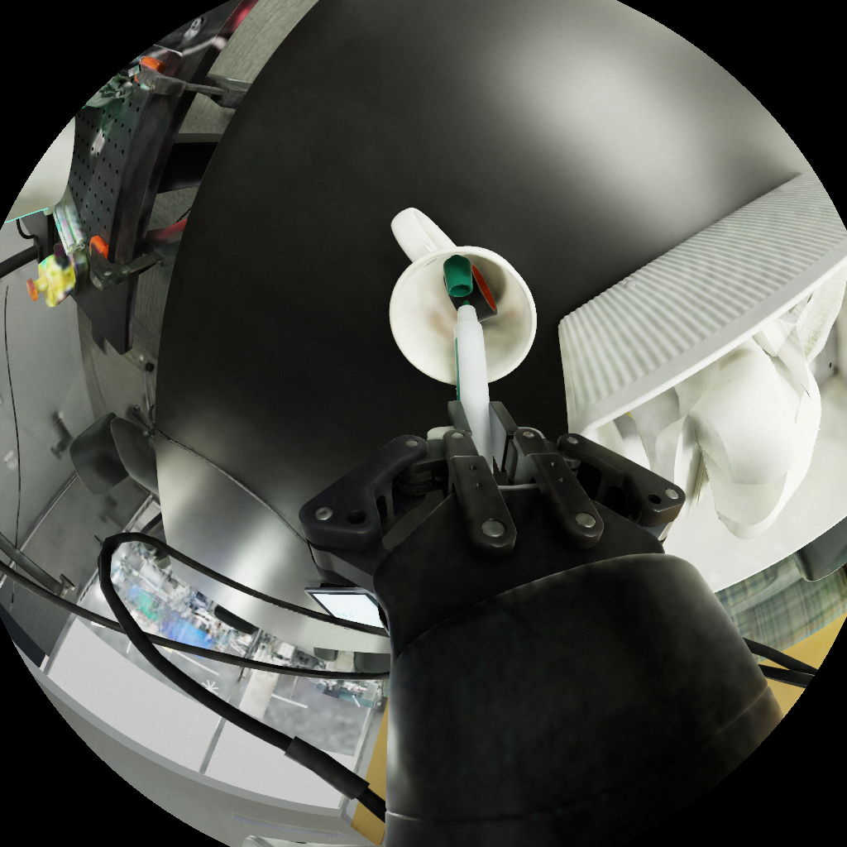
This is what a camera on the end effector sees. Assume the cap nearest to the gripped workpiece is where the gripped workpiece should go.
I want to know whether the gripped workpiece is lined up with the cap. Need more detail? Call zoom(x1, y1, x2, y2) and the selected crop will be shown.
zoom(420, 280, 520, 380)
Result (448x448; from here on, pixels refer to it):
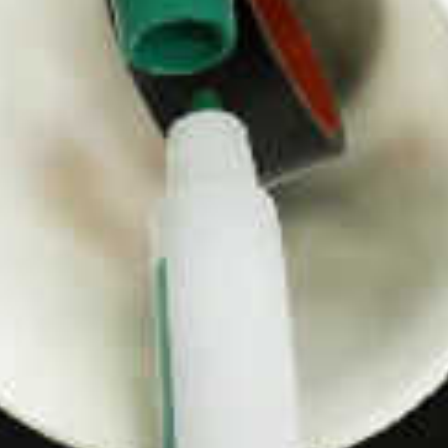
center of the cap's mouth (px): [178, 46]
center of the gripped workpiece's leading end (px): [204, 95]
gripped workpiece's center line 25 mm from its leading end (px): [216, 236]
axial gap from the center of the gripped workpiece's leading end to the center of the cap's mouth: 6.7 mm
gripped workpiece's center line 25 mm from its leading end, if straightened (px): [216, 247]
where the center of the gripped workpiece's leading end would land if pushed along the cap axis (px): [200, 57]
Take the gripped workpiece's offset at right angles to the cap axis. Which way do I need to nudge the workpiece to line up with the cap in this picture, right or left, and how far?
Left, 3.1 mm
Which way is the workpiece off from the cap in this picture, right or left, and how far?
Right, 3.1 mm
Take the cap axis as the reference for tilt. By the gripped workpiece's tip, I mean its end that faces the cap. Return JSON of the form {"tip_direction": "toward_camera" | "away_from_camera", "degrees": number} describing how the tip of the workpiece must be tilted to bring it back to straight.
{"tip_direction": "toward_camera", "degrees": 7.2}
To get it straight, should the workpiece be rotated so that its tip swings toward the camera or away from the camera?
Toward the camera
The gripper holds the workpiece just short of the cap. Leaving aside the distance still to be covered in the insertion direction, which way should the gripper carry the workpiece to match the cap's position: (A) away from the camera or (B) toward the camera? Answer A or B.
B
